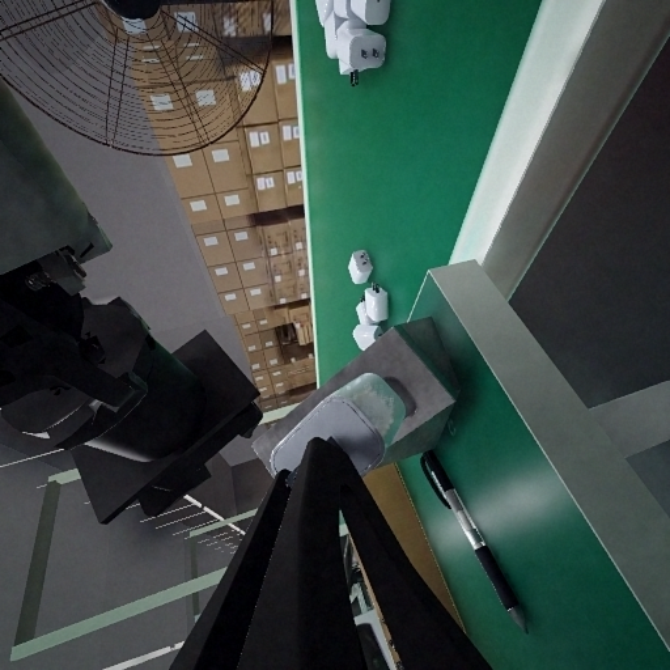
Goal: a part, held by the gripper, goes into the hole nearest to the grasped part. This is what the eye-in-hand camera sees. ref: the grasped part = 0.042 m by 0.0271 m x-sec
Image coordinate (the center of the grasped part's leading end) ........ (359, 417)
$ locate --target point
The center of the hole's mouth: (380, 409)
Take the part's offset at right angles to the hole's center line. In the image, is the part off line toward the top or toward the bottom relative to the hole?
Toward the top

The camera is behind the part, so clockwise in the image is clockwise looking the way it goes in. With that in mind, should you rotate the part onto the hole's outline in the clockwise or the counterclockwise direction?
Rotate it in the clockwise direction.

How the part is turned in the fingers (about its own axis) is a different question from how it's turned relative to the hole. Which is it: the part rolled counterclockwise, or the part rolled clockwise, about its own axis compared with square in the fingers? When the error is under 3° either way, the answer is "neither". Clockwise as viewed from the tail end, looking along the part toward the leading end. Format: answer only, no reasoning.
counterclockwise

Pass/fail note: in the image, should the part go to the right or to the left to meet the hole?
To the left

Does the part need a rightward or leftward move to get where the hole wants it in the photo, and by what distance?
Leftward, 7.1 mm

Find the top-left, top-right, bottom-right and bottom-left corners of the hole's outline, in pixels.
(342, 409), (391, 370), (422, 409), (370, 446)

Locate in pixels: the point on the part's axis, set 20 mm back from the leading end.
(345, 432)

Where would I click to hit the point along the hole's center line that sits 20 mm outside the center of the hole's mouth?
(374, 418)

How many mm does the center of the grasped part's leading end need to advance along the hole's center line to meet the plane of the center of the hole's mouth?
Can't tell exactly at this size: roughly 64 to 88 mm. A closer look would help.

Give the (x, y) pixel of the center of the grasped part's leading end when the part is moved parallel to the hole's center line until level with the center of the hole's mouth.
(391, 380)

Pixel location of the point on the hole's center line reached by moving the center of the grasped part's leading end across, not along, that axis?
(344, 458)

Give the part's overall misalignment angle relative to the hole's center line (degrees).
1
